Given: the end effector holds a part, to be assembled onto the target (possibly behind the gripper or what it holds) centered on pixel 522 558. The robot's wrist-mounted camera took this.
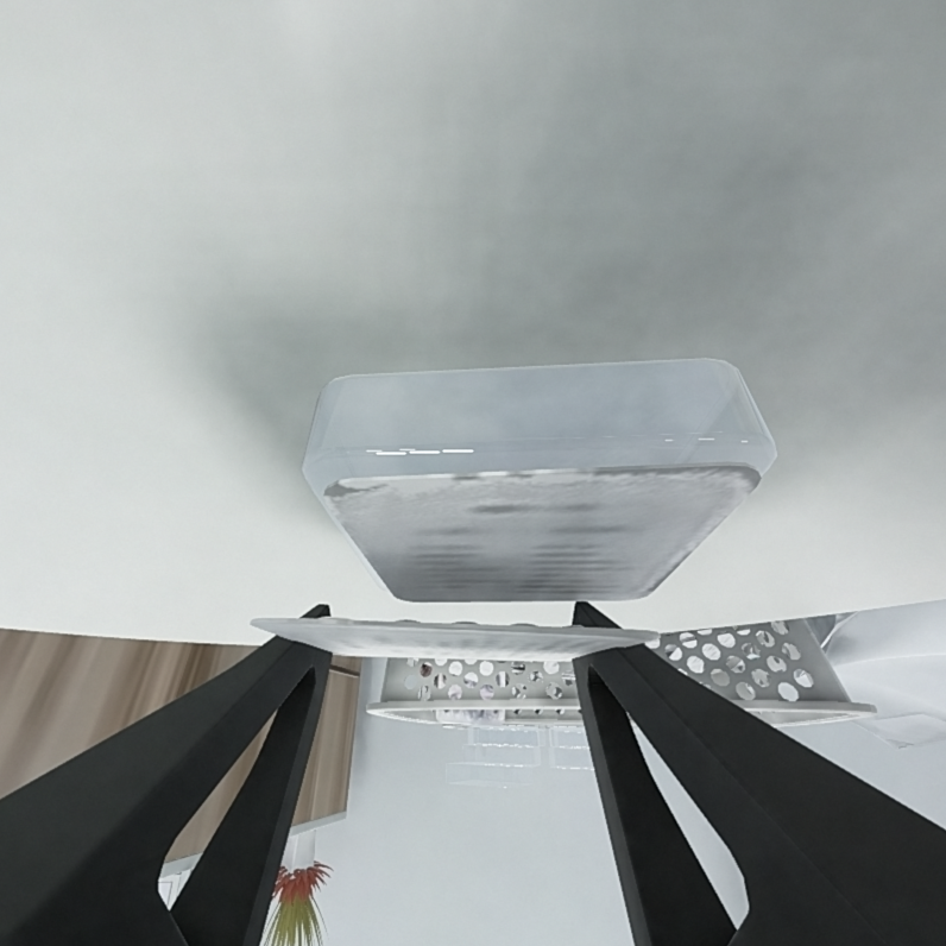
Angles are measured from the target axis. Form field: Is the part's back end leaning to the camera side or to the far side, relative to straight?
The back end leans 5° to the far side.
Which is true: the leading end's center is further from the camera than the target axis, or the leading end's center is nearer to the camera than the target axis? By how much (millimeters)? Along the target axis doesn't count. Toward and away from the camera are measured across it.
13.2 mm further
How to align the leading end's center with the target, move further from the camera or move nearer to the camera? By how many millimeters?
13.2 mm nearer
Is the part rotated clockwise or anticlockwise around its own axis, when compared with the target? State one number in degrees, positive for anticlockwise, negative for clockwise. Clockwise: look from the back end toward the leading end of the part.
-7
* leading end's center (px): (449, 632)
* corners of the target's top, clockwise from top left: (308, 482), (785, 461), (644, 601), (397, 603)
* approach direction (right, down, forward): [0.02, -0.84, 0.54]
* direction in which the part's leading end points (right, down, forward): [0.03, -0.89, 0.46]
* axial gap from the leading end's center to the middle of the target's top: 11.8 mm
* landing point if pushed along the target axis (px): (450, 579)
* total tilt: 5°
